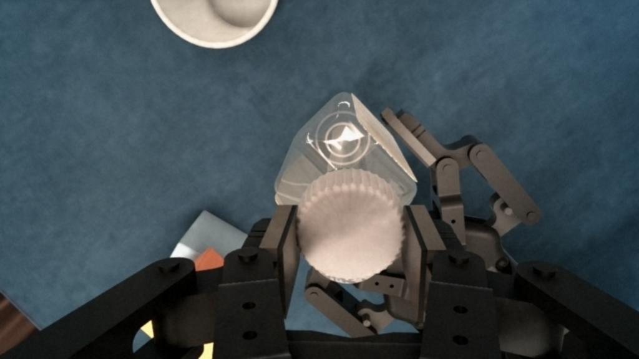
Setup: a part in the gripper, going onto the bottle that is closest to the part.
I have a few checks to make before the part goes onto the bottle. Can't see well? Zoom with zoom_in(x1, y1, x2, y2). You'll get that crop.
zoom_in(240, 70, 490, 320)
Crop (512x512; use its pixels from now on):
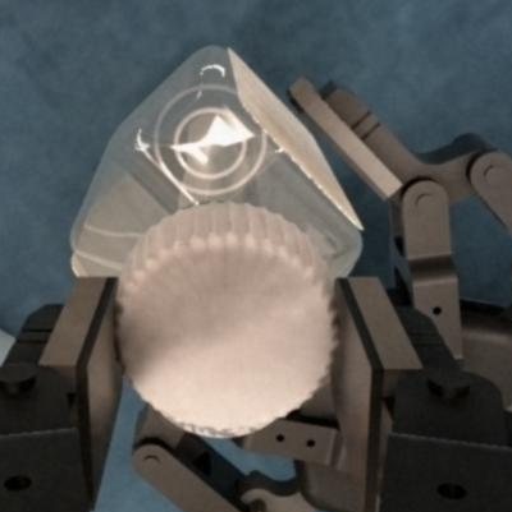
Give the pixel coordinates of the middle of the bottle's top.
(221, 366)
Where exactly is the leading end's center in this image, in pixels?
(224, 298)
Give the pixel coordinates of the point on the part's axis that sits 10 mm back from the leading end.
(224, 327)
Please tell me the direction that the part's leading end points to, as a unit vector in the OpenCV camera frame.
[0.05, -0.40, 0.92]
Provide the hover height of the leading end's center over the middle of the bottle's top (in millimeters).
9.5 mm
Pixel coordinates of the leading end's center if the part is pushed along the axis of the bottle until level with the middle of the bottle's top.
(222, 278)
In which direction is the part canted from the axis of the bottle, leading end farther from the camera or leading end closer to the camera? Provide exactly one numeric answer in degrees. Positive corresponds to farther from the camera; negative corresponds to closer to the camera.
-6
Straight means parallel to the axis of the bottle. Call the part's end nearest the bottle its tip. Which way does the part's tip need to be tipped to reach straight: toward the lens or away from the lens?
Away from the lens, by 6°.
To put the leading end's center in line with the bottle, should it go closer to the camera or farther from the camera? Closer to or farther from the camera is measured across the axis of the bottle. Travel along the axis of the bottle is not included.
Farther
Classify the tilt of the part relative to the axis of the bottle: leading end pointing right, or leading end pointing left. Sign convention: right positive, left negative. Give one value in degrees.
1
